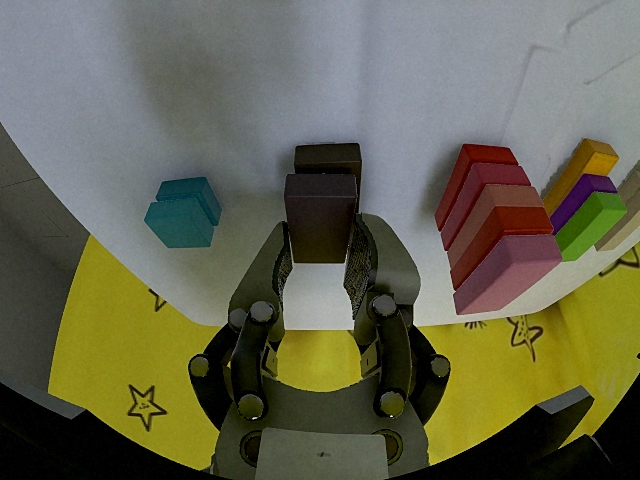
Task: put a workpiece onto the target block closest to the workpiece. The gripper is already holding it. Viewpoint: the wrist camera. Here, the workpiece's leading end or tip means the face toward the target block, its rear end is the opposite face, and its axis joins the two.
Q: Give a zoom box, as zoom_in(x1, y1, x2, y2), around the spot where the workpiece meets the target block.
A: zoom_in(240, 90, 410, 260)
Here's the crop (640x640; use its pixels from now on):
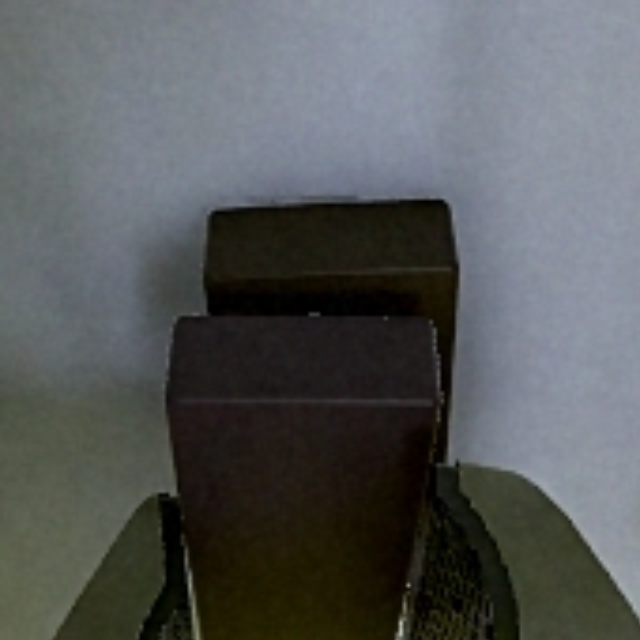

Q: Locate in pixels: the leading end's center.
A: (300, 469)

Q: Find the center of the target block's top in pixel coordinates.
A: (339, 436)

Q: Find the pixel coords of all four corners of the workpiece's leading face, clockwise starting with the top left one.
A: (170, 311), (435, 312), (392, 583), (204, 582)

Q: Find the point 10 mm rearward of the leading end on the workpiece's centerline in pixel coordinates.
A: (300, 533)

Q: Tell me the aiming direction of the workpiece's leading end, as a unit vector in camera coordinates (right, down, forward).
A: [0.00, -0.86, 0.51]

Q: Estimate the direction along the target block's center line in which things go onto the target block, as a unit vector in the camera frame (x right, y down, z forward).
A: [0.00, -0.85, 0.53]

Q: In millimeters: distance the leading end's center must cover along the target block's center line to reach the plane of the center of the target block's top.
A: 4.1 mm

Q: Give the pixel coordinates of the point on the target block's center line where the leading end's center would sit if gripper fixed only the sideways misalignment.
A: (340, 460)

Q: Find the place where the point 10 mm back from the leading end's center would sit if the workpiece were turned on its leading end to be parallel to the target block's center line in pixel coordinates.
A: (300, 532)

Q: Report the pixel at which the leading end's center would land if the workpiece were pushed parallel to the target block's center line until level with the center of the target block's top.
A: (300, 445)

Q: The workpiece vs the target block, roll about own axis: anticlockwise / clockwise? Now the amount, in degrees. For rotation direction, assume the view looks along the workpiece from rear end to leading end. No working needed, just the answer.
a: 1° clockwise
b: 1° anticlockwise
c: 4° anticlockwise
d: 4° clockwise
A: d

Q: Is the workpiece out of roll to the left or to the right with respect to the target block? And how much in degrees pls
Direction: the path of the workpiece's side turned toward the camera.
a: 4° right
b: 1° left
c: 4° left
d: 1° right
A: a

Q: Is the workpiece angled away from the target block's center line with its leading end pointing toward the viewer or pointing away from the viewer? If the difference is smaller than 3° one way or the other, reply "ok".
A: ok

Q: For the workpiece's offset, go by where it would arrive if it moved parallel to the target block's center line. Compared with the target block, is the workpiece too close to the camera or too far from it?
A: Too far

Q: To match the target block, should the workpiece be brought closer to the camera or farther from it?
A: Closer

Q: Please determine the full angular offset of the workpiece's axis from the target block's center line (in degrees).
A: 1
